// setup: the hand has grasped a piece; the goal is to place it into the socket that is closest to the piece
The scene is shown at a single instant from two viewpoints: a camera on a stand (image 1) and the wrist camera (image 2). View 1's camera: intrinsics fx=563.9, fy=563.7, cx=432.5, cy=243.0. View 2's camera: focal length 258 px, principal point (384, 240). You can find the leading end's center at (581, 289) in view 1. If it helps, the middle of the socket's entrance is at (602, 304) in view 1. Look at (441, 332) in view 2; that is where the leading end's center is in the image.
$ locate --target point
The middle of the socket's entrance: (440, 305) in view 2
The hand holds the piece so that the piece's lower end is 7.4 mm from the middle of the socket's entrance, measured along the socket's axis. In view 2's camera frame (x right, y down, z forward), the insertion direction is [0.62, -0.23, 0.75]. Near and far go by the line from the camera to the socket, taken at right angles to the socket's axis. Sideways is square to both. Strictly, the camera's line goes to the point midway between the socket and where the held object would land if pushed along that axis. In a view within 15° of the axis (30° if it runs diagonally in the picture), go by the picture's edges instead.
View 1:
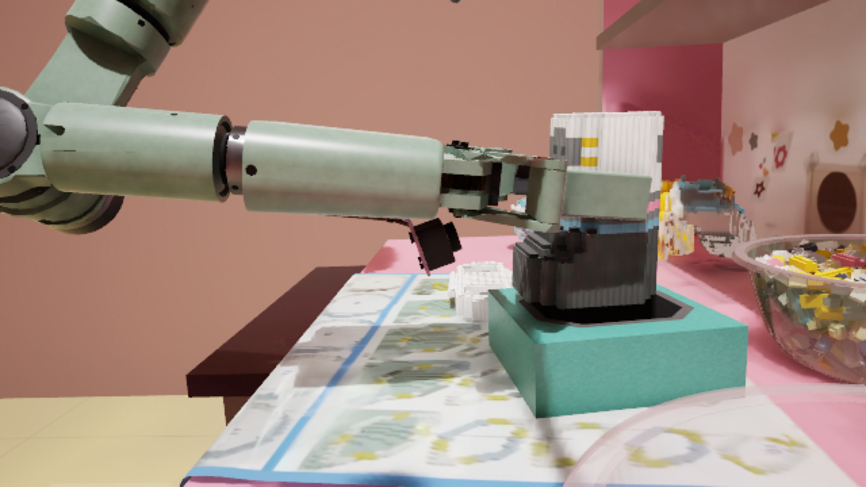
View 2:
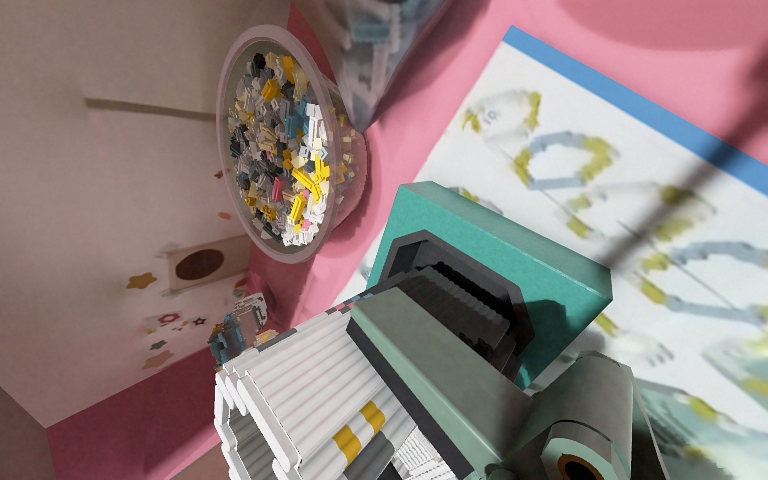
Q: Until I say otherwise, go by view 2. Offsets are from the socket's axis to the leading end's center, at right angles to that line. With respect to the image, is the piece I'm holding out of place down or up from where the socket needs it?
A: down

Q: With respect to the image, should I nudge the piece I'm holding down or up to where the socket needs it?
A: up

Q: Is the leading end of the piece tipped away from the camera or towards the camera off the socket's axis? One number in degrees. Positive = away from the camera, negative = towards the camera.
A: 3.0

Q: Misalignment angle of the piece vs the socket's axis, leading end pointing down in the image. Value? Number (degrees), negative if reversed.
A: 1.4
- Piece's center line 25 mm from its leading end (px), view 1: (582, 249)
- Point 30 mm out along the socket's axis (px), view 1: (602, 254)
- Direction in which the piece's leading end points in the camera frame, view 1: [0.02, 0.97, 0.22]
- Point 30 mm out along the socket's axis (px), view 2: (413, 330)
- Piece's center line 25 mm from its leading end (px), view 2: (419, 355)
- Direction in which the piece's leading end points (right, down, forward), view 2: [0.62, -0.18, 0.77]
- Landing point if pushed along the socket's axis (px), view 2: (447, 326)
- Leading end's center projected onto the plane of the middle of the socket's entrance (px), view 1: (581, 301)

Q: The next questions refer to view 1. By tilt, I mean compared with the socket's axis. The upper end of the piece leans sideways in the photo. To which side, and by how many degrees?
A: Right, 1.9°

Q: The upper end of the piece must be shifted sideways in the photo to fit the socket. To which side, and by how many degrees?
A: Left, 1.9°

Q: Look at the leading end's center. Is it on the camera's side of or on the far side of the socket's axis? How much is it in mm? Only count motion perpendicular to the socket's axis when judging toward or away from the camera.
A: 5.2 mm to the far side

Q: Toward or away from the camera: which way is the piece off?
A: Away from the camera
